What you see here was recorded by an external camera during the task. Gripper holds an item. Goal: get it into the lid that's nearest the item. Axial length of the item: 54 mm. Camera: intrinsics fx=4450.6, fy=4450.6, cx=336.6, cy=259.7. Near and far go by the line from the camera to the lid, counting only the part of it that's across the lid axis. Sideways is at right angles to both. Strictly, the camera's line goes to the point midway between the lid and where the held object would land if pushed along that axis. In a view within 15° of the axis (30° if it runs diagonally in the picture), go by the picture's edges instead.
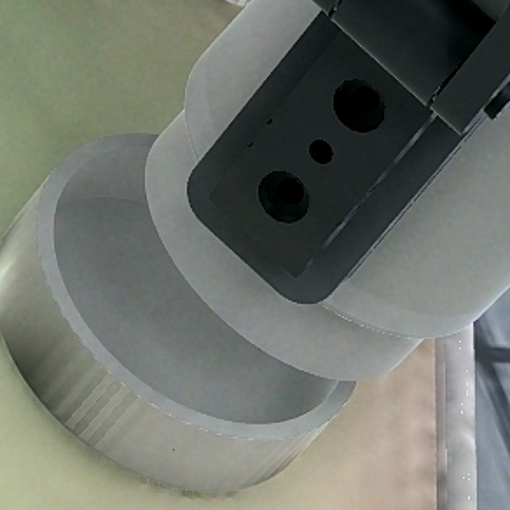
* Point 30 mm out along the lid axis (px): x=324, y=141
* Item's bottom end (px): x=281, y=247
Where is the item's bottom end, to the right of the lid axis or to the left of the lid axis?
Right
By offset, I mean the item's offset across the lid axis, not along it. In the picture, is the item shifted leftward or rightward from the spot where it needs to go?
It's shifted rightward.
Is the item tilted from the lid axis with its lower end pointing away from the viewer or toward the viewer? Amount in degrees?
7.3 degrees toward
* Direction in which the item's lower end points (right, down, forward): [-0.59, 0.60, 0.54]
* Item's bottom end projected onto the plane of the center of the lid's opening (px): x=262, y=269
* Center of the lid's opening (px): x=203, y=282
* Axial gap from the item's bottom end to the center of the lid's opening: 4.8 mm
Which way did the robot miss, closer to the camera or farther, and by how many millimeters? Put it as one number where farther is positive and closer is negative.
+9.4 mm
